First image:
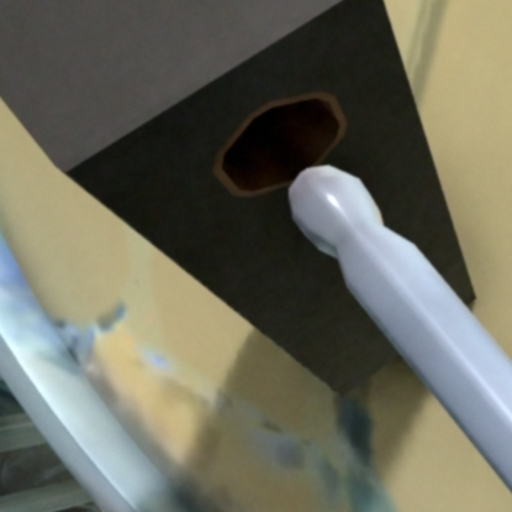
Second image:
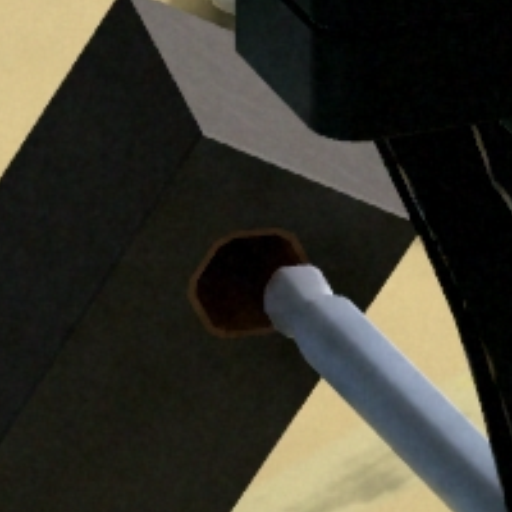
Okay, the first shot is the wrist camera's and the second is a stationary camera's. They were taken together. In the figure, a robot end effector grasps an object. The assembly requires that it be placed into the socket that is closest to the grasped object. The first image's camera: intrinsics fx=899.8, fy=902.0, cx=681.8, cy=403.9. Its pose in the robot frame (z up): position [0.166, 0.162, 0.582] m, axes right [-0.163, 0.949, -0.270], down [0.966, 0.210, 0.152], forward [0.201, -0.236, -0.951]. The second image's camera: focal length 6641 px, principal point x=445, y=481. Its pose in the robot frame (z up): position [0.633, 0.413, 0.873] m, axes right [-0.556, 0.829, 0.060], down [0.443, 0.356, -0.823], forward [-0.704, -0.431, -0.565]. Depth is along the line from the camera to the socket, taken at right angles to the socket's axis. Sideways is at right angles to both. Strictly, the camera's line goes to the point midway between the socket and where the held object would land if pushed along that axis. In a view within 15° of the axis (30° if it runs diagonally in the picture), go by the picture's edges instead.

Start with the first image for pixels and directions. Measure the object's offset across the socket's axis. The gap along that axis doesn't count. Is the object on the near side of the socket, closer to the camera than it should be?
Yes
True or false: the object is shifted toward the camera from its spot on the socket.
True
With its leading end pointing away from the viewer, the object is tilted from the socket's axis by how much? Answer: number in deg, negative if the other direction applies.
+11
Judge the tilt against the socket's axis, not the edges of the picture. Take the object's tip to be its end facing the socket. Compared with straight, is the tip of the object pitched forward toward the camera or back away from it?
The tip is pitched back away from the camera.
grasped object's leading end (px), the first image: x=315, y=187
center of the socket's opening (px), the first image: x=283, y=146
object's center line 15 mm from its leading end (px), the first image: x=415, y=308
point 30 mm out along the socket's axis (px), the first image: x=491, y=399
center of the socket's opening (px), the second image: x=251, y=283
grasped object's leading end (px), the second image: x=287, y=289
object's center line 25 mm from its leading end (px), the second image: x=383, y=386
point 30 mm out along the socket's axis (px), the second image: x=338, y=447
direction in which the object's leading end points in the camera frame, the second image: [-0.39, -0.40, 0.83]
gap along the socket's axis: 7 mm
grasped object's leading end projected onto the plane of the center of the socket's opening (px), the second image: x=267, y=253
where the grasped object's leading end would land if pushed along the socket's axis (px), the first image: x=267, y=128
